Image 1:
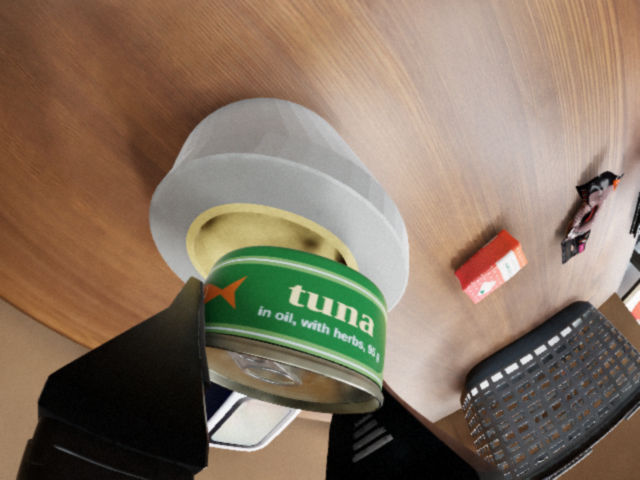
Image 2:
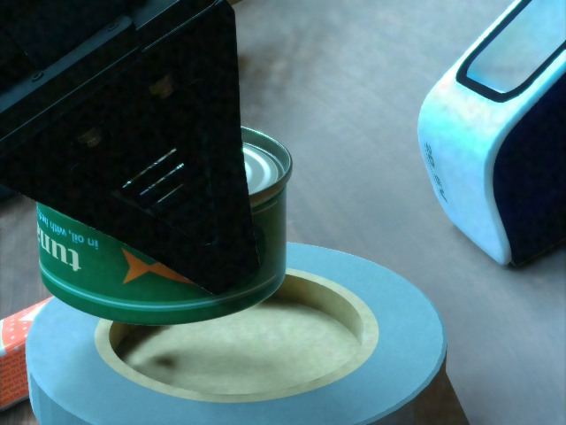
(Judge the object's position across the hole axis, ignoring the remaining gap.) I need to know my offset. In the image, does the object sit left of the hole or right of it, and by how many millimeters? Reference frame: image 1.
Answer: Right of it, 15.3 mm
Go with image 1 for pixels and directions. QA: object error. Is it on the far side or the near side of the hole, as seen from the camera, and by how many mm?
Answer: Near side, 15.3 mm
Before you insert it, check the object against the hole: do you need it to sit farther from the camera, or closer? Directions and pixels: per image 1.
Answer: Farther
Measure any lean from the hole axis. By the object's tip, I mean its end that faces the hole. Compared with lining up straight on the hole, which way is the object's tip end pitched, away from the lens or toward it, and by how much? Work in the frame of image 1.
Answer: Toward the lens, 2°
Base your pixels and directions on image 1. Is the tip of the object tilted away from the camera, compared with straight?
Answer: No
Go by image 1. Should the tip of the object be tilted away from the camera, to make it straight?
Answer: Yes
